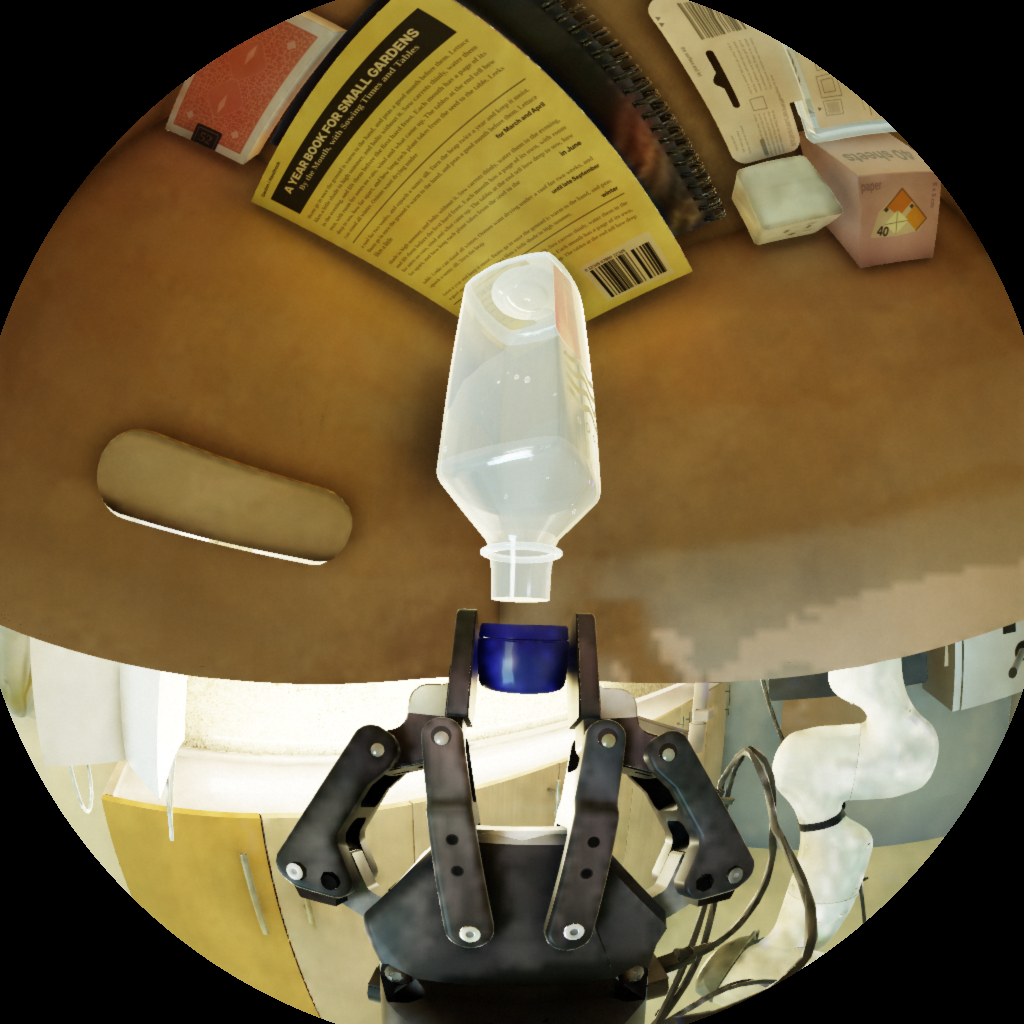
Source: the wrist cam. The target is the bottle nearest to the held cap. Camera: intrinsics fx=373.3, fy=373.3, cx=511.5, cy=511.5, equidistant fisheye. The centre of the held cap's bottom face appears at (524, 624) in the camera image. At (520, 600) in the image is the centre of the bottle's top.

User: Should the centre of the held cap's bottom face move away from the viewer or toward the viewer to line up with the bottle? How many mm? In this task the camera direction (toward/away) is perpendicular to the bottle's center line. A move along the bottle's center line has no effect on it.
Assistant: Unclear from this view: somewhere between 3.0 mm away and 22.0 mm away. I'd look again from closer, or from another side.

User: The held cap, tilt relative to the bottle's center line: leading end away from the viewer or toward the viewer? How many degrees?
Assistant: 1° toward

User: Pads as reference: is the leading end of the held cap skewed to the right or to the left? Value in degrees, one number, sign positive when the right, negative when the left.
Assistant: 0

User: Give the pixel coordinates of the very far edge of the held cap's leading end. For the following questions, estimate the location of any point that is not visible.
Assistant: (523, 625)

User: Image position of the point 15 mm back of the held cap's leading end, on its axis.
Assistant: (522, 667)

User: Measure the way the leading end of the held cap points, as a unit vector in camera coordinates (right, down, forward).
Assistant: [0.04, -0.95, 0.30]

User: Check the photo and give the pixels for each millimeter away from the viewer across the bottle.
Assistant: 0.2

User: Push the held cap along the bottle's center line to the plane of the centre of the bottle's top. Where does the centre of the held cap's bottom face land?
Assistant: (525, 596)

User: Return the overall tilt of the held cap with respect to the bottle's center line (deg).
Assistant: 1
